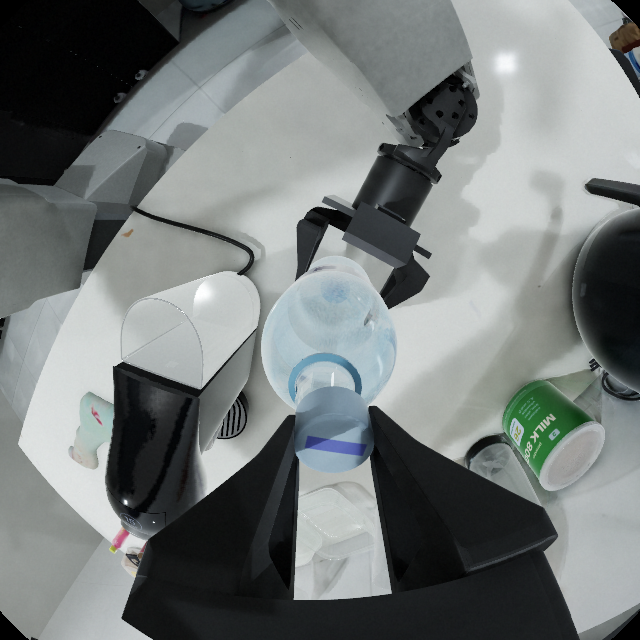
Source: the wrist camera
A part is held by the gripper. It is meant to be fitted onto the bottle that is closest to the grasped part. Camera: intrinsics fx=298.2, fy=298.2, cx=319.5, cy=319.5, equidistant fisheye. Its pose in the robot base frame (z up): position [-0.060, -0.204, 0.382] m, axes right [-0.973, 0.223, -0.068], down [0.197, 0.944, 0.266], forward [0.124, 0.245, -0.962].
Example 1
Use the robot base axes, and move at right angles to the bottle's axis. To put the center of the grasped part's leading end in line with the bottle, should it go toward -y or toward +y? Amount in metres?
0.0026 m -y
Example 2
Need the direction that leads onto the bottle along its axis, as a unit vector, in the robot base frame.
[0.00, 0.00, -1.00]
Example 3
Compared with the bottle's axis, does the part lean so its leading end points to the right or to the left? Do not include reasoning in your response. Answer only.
left
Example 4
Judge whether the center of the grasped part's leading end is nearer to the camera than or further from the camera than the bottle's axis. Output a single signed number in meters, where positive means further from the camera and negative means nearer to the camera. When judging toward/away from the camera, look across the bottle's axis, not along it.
+0.0015
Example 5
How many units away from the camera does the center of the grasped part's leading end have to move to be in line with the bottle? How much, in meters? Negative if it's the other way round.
-0.0015
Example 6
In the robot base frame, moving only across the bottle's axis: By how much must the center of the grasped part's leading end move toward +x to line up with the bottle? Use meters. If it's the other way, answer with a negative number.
+0.0035
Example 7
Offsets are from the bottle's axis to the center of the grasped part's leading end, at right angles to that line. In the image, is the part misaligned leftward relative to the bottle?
No
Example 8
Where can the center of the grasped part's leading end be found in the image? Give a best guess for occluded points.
(332, 417)
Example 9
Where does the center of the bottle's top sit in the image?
(322, 410)
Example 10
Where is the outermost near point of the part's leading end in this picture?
(335, 386)
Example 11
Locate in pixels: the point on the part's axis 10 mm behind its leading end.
(333, 434)
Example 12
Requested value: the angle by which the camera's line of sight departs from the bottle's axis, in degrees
33.1
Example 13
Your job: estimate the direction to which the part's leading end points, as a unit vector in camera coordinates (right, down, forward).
[-0.01, -0.30, 0.95]
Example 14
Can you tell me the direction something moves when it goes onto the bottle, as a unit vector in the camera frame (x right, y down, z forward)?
[0.07, -0.27, 0.96]
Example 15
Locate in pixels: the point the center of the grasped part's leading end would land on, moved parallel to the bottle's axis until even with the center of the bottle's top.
(332, 414)
